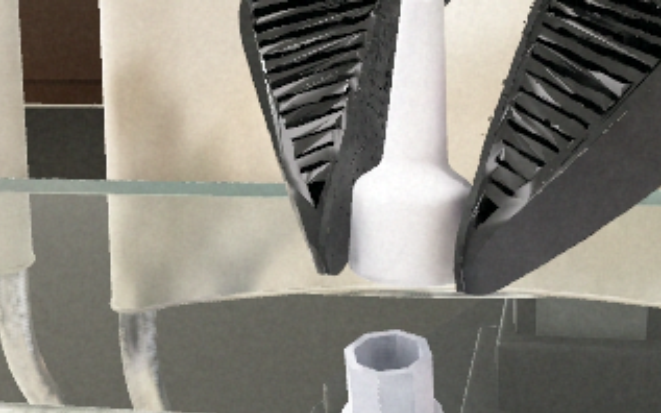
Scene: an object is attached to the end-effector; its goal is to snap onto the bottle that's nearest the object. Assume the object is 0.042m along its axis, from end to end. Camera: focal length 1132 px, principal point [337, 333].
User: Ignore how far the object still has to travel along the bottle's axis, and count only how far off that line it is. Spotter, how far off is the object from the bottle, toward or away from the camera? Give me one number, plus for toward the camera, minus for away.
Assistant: +1 mm
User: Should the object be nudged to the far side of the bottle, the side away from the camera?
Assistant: Yes
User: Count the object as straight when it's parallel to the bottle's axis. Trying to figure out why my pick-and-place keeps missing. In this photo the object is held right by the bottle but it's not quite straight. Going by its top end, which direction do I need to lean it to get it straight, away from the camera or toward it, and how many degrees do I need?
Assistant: Toward the camera, 12°
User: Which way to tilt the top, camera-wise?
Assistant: Toward the camera.
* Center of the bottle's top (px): [387, 352]
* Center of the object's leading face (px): [409, 272]
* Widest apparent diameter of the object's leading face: 123 px
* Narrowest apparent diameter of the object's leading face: 32 px
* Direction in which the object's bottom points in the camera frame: [-0.03, 0.95, 0.32]
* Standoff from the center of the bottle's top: 15 mm
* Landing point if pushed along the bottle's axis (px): [413, 355]
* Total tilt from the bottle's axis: 13°
